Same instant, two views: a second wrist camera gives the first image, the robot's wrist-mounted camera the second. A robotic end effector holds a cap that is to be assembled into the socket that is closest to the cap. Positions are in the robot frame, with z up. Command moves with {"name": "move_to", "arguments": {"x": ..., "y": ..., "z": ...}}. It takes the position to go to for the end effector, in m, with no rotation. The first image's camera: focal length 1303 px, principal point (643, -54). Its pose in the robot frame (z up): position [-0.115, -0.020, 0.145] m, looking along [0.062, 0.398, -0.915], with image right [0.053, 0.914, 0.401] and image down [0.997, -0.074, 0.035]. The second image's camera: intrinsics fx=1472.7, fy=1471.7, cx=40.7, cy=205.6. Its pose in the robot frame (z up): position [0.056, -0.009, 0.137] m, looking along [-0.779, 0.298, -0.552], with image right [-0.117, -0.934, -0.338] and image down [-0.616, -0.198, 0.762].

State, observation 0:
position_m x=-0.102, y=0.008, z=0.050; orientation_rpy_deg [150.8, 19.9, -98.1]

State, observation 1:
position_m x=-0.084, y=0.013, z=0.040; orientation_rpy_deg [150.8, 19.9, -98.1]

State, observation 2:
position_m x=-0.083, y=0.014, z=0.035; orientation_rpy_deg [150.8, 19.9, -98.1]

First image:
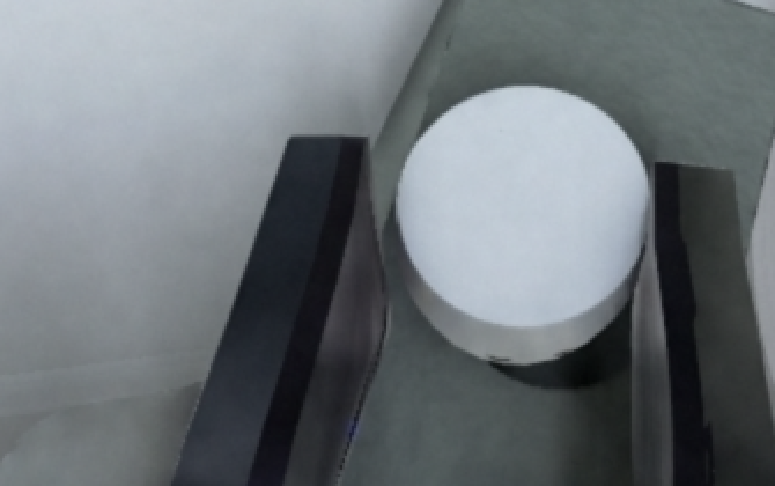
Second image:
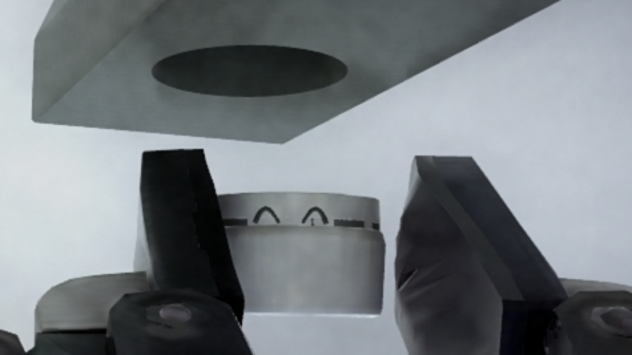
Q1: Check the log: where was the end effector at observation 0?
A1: x=-0.102, y=0.008, z=0.050
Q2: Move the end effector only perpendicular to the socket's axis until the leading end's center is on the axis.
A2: {"name": "move_to", "arguments": {"x": -0.084, "y": 0.019, "z": 0.036}}
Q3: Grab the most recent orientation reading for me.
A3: [150.8, 19.9, -98.1]
